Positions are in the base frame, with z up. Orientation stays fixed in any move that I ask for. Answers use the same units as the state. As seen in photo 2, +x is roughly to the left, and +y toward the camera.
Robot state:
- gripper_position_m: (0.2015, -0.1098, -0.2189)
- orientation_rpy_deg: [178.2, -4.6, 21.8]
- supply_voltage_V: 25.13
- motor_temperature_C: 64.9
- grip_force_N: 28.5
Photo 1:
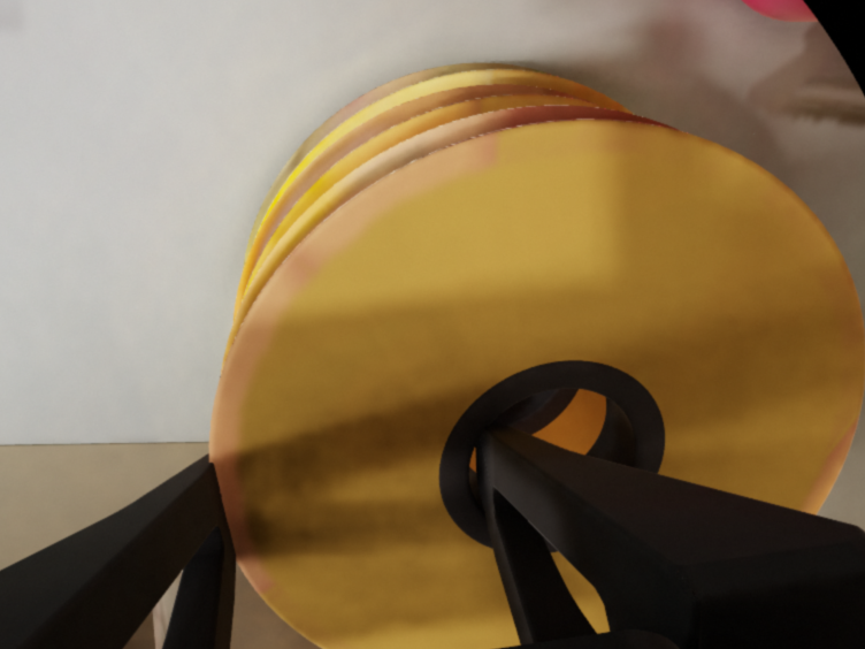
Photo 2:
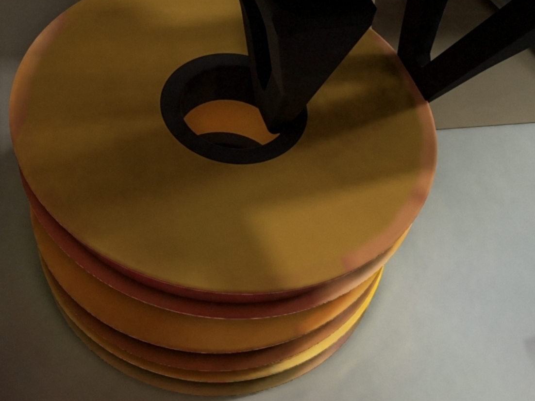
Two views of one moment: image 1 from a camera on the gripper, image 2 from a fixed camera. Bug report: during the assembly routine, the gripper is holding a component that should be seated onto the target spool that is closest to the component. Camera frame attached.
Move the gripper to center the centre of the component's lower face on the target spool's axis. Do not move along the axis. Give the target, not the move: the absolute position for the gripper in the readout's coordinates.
(0.2036, -0.1103, -0.2189)

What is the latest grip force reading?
28.5 N

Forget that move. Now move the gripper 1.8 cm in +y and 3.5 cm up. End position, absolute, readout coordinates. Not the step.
(0.2015, -0.0918, -0.1839)
